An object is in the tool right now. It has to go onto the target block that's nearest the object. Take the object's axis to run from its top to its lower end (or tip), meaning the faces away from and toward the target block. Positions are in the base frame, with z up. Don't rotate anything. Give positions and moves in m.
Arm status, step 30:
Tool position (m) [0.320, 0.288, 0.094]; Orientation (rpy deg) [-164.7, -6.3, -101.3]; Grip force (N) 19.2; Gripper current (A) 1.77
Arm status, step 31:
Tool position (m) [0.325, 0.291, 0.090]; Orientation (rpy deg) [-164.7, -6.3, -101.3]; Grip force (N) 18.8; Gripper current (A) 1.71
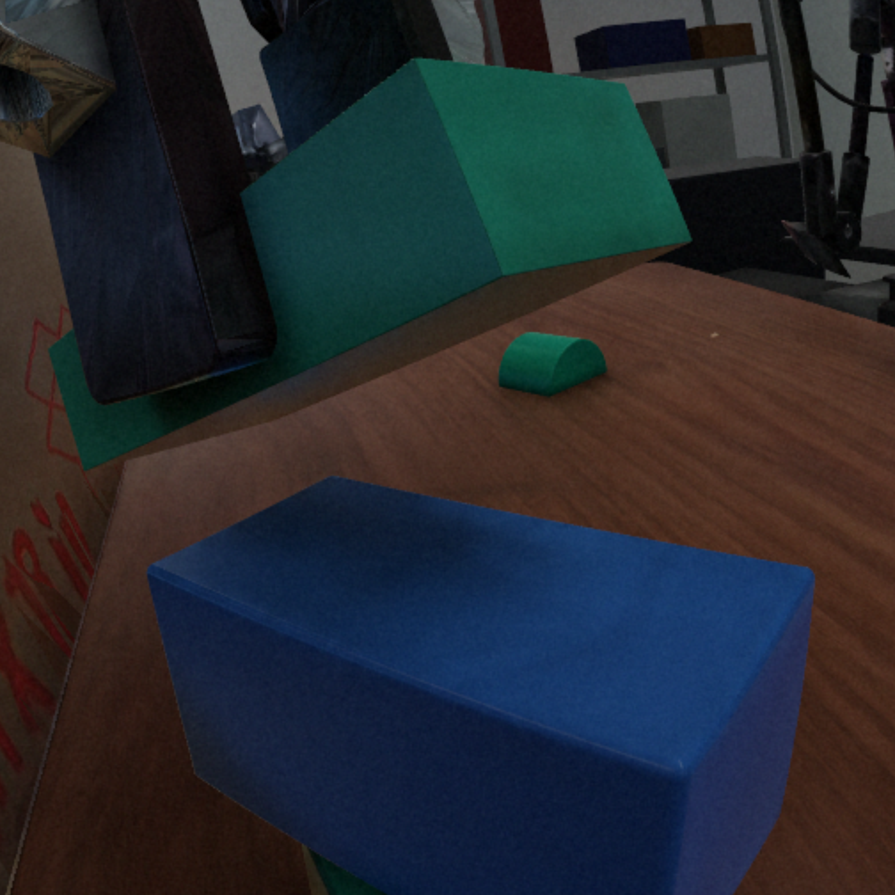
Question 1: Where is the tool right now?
[0.325, 0.291, 0.090]

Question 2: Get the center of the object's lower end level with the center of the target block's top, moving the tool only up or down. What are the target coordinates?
[0.325, 0.291, 0.072]

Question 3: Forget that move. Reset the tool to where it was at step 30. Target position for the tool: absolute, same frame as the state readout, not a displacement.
[0.320, 0.288, 0.094]

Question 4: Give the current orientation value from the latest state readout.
[-164.7, -6.3, -101.3]

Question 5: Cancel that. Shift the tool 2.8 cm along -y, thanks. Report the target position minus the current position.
[0.000, -0.028, 0.000]
